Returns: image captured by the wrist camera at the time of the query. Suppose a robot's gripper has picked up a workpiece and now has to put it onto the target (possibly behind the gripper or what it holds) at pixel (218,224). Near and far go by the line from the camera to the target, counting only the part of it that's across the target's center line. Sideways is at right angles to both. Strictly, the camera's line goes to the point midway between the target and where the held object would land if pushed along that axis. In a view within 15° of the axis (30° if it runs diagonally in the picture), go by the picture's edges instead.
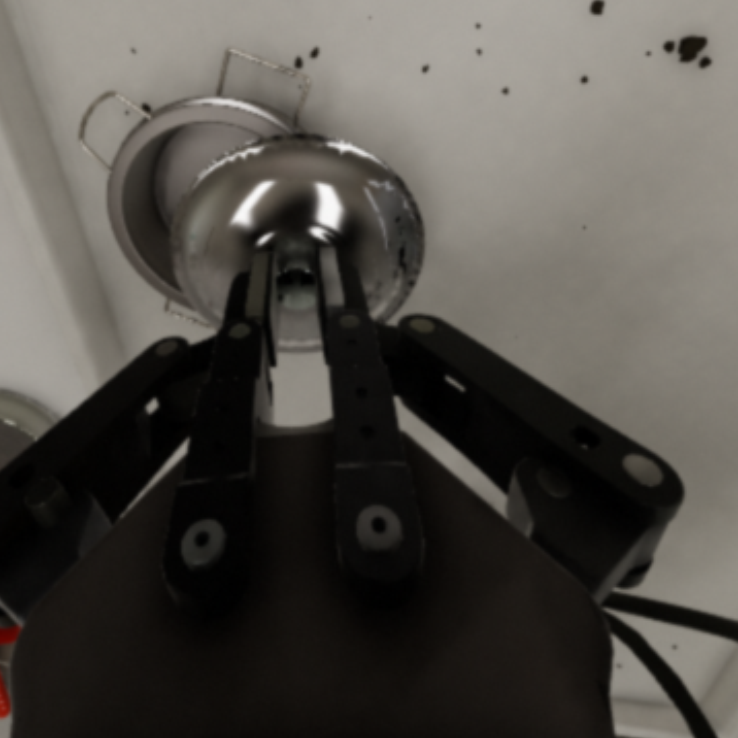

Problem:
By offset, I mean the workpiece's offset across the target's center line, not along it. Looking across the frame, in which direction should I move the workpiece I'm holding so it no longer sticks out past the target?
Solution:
To the left.

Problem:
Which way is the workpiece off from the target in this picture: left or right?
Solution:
right

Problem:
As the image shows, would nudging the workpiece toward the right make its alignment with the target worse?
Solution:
Yes

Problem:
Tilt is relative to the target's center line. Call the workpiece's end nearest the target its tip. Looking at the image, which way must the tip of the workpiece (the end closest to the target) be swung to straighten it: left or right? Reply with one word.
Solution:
right

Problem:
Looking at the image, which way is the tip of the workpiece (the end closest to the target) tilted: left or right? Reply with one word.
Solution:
left

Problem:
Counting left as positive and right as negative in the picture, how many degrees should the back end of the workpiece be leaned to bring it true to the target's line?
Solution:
8°
